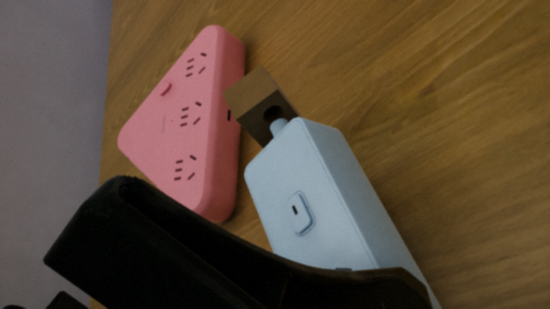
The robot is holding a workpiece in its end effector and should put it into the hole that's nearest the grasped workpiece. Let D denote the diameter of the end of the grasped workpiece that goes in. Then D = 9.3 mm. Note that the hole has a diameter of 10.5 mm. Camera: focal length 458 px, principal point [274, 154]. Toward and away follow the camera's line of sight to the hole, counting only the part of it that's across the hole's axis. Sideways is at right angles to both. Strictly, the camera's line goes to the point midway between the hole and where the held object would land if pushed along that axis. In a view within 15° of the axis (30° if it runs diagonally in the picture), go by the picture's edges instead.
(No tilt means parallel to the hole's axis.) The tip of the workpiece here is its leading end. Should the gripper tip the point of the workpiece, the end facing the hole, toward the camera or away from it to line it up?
Away from it

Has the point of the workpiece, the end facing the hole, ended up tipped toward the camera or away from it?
Toward the camera

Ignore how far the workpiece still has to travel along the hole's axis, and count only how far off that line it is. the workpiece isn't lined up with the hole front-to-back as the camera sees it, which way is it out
back, away from the camera
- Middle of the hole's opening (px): [273, 114]
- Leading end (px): [278, 124]
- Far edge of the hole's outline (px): [277, 121]
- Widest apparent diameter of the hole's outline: 22 px
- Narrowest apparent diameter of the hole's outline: 16 px
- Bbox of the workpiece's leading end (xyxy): [269, 117, 287, 130]
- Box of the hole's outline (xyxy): [263, 105, 283, 123]
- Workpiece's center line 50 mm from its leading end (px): [320, 211]
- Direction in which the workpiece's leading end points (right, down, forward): [-0.35, -0.77, 0.53]
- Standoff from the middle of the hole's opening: 3.0 mm
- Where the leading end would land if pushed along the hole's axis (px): [276, 120]
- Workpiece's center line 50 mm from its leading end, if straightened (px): [321, 197]
